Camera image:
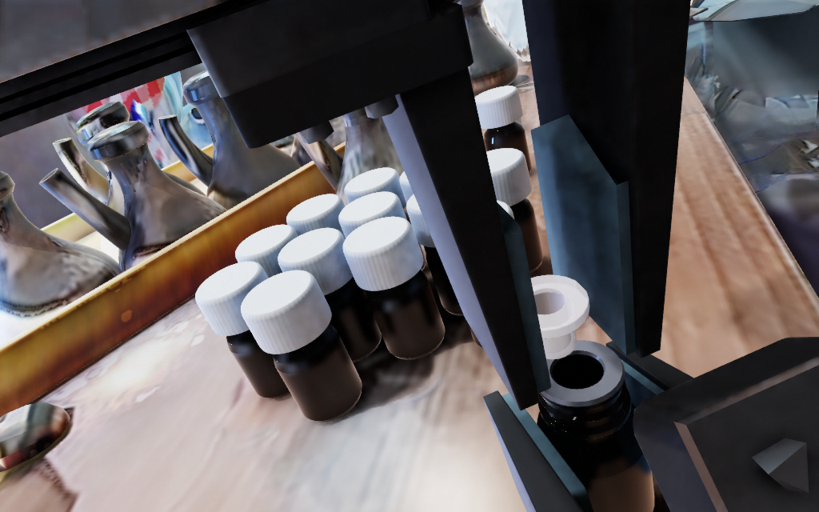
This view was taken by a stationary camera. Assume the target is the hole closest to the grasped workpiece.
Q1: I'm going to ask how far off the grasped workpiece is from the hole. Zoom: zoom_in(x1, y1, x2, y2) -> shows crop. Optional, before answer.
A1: zoom_in(510, 280, 650, 420)
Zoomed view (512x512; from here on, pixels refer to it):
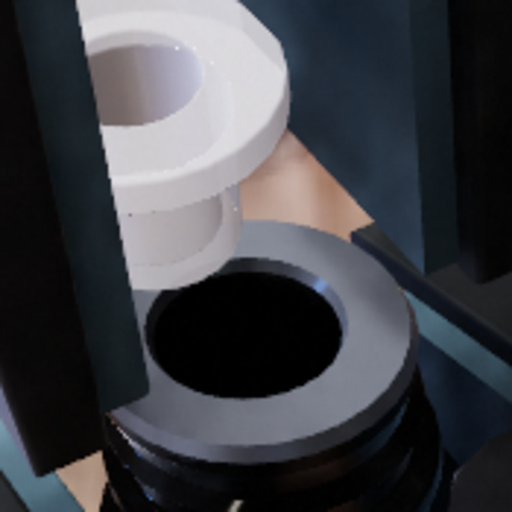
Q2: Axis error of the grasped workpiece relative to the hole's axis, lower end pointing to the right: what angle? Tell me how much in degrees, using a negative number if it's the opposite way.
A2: -2
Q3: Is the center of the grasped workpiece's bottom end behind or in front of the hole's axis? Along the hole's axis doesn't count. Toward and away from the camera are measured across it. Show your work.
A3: Lower end at (155, 228), hole at (244, 326)
Gap along the axis ≈ 5.3 mm
Pushed straight in, it lands at (170, 293)
Its miss has a component of 43.2 px away from the viewer
Scale that way ≈ 11.88 px/mm
Offset = 43.2 / 11.88 = 3.6 mm
Final answer: Behind
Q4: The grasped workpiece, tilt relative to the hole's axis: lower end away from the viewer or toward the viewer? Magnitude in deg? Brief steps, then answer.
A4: Lower end at (155, 228)
10 mm back along its center line: (134, 107)
If it were straight, that would be at (126, 98)
The difference has a component of 9.2 px toward the viewer
At about 10.79 px/mm, that's 9.2 / 10.79 = 0.9 mm
Its rear end leans asin(0.9 / 10) = 5° that way, so its lower end points away from the viewer
Final answer: 5° away
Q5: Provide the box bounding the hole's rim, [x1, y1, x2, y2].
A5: [150, 261, 342, 394]
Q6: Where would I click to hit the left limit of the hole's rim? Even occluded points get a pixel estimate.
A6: (150, 339)
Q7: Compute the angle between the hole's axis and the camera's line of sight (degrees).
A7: 45
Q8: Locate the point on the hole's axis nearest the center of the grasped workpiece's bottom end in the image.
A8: (230, 259)
